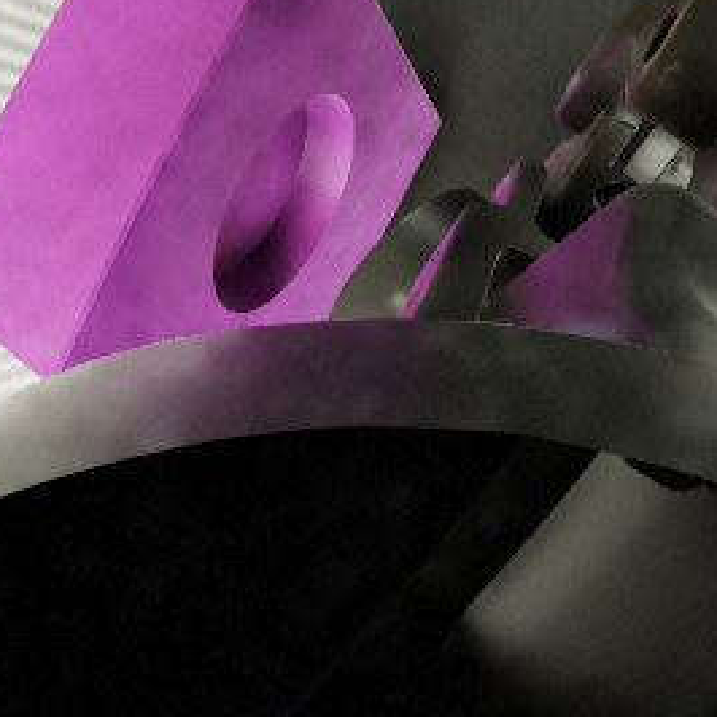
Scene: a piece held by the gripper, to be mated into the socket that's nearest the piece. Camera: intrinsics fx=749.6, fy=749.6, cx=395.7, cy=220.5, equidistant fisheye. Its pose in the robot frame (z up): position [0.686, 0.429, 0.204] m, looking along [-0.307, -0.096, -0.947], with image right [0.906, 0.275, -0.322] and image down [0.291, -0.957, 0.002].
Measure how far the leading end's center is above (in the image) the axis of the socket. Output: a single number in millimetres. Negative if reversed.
-2.3
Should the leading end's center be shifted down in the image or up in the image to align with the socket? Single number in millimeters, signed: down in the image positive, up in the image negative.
-2.3
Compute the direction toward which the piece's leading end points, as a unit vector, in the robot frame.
[-0.93, 0.33, -0.16]
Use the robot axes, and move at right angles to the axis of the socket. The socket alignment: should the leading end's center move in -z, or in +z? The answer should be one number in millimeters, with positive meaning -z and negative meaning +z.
-1.1
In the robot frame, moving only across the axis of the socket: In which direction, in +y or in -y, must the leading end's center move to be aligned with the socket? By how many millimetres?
2.6 mm +y
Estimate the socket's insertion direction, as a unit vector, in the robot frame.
[-0.99, 0.14, 0.00]
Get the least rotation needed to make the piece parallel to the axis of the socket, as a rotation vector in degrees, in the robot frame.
[1, 9, 11]
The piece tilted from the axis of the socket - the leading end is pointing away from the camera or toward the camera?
Away
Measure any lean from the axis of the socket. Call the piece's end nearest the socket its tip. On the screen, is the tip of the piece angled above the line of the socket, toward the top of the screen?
Yes
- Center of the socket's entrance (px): x=289, y=206
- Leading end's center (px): x=404, y=278
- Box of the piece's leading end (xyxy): [320, 185, 479, 363]
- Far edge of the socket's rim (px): x=328, y=227
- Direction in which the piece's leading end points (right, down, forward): [-0.70, -0.59, 0.41]
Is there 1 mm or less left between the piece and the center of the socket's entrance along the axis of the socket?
No
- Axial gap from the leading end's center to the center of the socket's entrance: 29.9 mm
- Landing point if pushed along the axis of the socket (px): x=287, y=217
